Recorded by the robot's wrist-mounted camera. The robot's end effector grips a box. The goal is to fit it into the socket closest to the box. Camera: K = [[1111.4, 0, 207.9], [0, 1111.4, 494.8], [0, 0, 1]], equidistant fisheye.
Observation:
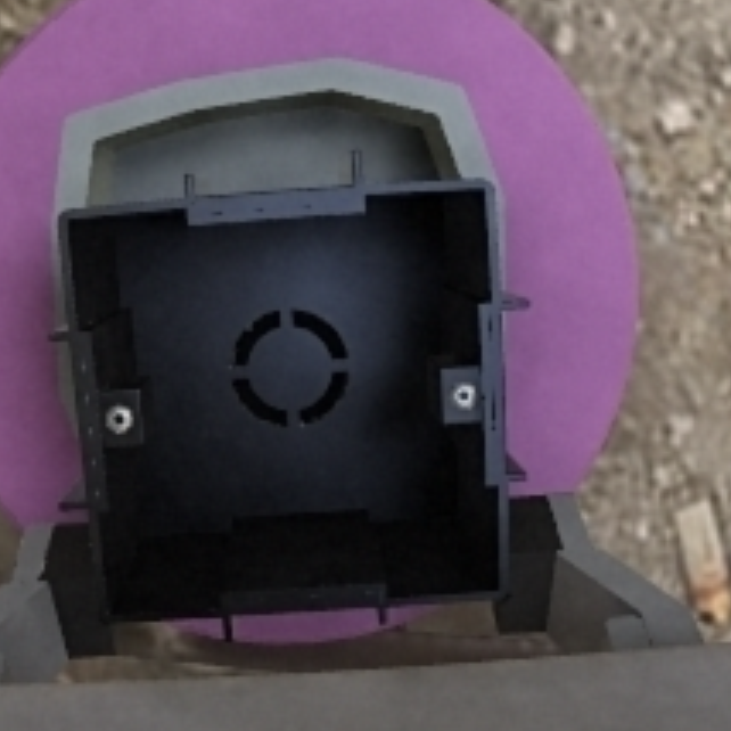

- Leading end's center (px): (289, 367)
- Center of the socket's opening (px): (278, 295)
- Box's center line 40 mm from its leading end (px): (290, 402)
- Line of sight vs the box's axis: 8°
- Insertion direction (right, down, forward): [0.08, -0.24, 0.97]
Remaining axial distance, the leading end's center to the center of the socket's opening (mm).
Hard to tell from nearly end-on: probably 0 to 16 mm. A look from the side would help.
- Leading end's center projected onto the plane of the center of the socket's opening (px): (289, 366)
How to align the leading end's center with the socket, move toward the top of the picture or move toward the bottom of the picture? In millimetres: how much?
Up, 14 mm
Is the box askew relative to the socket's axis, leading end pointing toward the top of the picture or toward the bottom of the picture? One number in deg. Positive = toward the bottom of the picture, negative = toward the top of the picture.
0
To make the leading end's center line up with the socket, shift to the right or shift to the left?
Left
